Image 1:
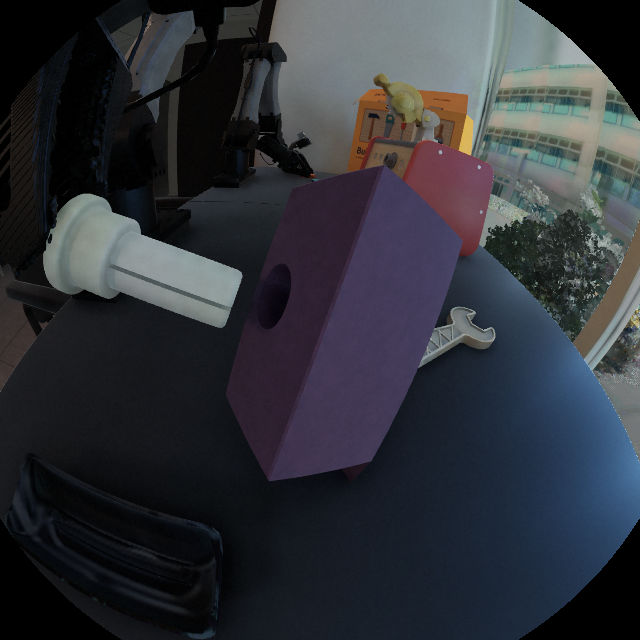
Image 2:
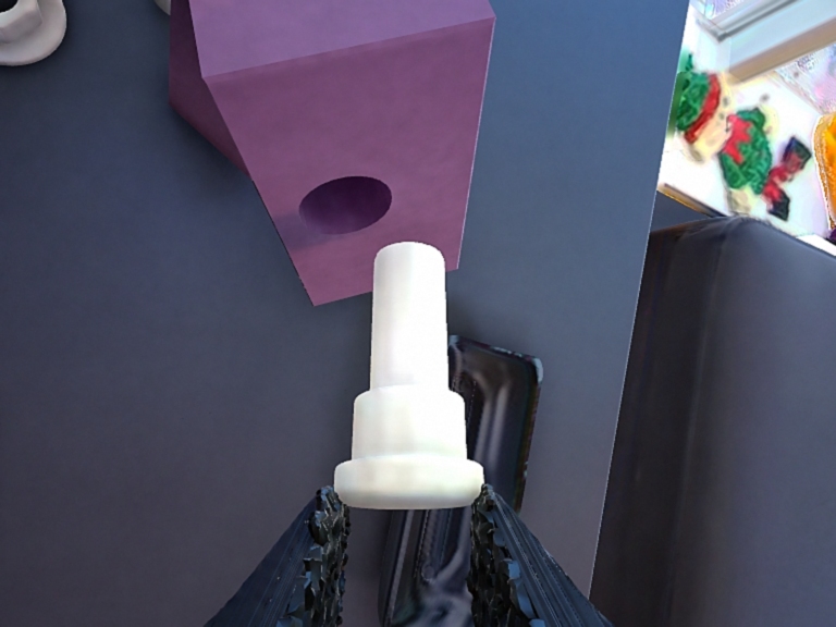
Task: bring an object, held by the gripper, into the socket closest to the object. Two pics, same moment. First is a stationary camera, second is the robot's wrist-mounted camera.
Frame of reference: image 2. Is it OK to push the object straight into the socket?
Not yet. Tilt the object's back end 15° to the right and 4° away from the viewer, pivoting on its leading end. Move the object 10.1 mm to the left and 3.4 mm toward the viewer. Then guide it straight in.
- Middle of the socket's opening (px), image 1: (272, 296)
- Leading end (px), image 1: (233, 300)
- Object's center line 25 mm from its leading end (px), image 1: (144, 268)
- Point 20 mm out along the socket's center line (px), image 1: (211, 278)
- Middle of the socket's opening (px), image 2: (346, 207)
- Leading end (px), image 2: (409, 258)
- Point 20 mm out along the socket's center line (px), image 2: (367, 285)
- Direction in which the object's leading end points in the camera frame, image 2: [-0.01, -0.90, 0.43]
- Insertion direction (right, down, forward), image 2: [-0.28, -0.89, 0.37]
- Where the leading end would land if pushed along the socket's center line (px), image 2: (391, 203)
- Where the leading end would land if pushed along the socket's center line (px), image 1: (283, 313)
